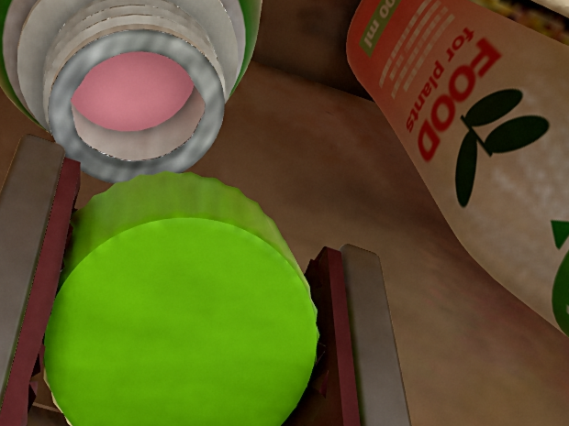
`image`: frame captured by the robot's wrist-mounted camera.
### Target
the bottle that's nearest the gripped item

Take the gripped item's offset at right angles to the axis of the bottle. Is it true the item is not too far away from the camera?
No

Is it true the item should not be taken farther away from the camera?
Yes

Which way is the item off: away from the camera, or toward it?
away

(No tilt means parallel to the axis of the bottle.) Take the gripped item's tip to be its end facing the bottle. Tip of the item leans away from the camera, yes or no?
Yes
